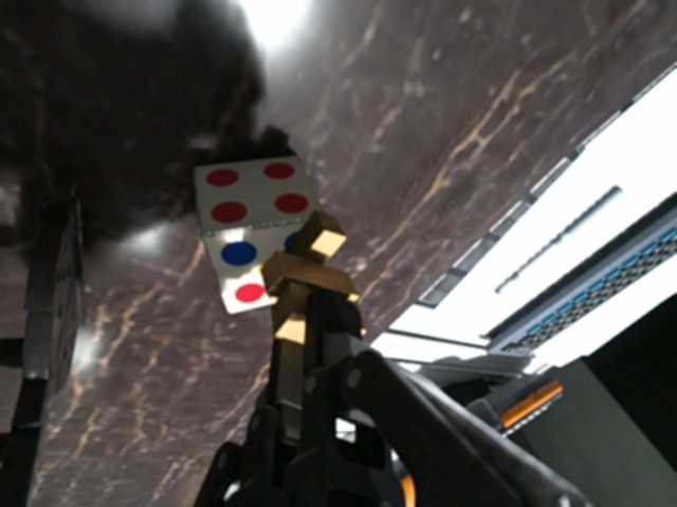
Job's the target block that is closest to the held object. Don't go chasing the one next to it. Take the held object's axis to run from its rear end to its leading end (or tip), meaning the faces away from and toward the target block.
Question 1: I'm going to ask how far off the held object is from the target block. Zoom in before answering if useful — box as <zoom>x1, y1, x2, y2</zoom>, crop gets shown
<zoom>220, 230, 400, 410</zoom>
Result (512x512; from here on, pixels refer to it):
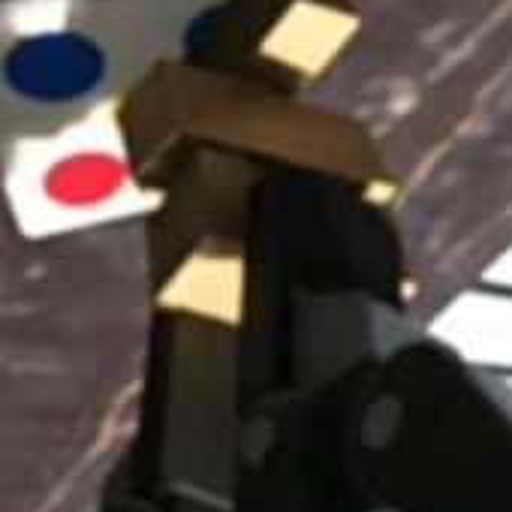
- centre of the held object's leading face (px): (274, 213)
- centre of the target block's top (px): (271, 188)
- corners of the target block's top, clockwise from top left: (178, 127), (398, 188), (348, 239), (127, 188)
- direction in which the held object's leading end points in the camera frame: [-0.18, -0.71, 0.68]
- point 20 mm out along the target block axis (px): (310, 299)
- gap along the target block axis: 3 mm
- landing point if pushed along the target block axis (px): (269, 199)

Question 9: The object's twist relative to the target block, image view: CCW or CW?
CCW

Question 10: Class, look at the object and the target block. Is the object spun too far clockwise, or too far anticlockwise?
anticlockwise
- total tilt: 7°
